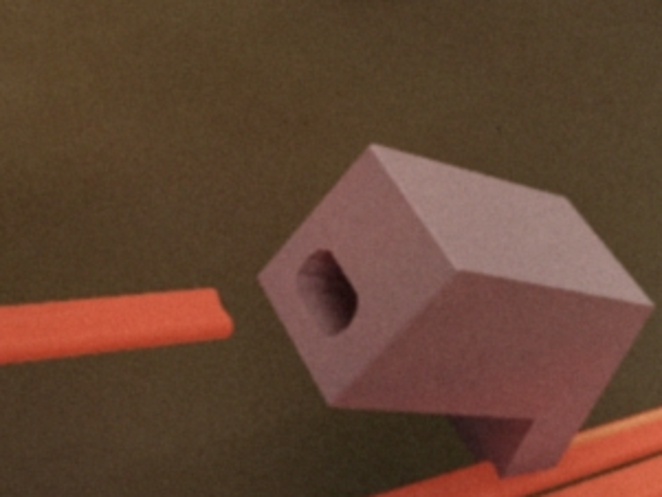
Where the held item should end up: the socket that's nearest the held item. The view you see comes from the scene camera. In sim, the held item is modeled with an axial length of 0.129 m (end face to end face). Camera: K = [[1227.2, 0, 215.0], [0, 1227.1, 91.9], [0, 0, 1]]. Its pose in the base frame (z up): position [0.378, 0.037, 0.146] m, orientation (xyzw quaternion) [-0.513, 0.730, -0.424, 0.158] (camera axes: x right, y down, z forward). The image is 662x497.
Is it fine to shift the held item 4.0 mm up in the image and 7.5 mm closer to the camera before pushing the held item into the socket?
No. Swing the held item's rear end 11° up in the image and 8° closer to the camera, pivoting on its leading end. Then make that move, and guide it straight in.
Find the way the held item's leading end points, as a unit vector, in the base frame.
[0.01, -0.98, -0.17]
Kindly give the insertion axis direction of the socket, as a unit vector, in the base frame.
[0.00, -0.92, -0.40]
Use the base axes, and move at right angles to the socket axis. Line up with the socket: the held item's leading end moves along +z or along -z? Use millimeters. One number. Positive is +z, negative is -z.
+7.3
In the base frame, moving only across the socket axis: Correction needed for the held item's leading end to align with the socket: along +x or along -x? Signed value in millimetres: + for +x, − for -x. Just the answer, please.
-3.1
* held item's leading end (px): (219, 312)
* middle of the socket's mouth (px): (326, 292)
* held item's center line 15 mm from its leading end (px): (106, 324)
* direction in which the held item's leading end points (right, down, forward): [0.83, 0.02, 0.56]
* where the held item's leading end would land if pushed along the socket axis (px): (276, 319)
